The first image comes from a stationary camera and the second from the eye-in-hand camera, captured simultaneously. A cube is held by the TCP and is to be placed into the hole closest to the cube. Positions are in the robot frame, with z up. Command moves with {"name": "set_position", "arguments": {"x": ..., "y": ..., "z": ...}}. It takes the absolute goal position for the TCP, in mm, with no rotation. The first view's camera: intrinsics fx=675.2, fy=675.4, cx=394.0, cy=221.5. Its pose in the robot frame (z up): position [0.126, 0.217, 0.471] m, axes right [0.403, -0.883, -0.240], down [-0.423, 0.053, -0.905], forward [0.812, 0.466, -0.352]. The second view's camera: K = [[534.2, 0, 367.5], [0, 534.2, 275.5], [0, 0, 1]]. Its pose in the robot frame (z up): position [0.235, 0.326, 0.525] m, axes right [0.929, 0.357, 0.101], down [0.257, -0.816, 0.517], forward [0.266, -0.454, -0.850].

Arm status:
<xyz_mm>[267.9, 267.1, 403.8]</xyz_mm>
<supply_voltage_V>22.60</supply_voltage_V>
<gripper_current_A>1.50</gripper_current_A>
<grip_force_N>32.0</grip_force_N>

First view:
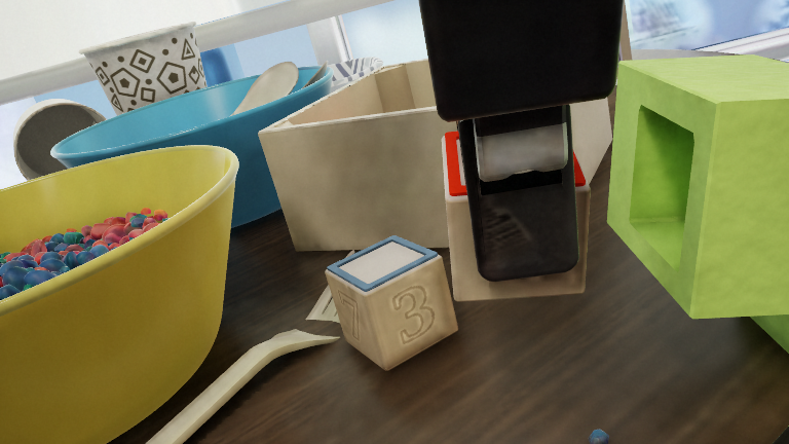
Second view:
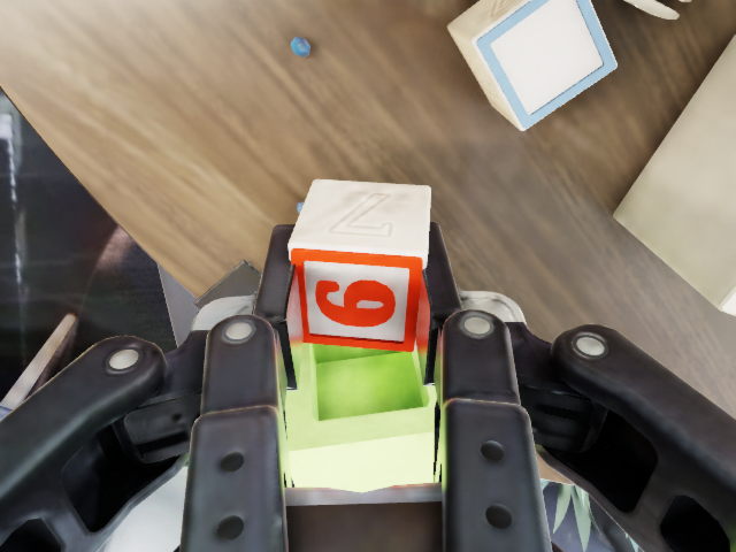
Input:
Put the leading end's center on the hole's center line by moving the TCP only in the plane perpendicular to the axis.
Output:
{"name": "set_position", "arguments": {"x": 267.3, "y": 265.8, "z": 408.5}}

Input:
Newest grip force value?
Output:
32.0 N
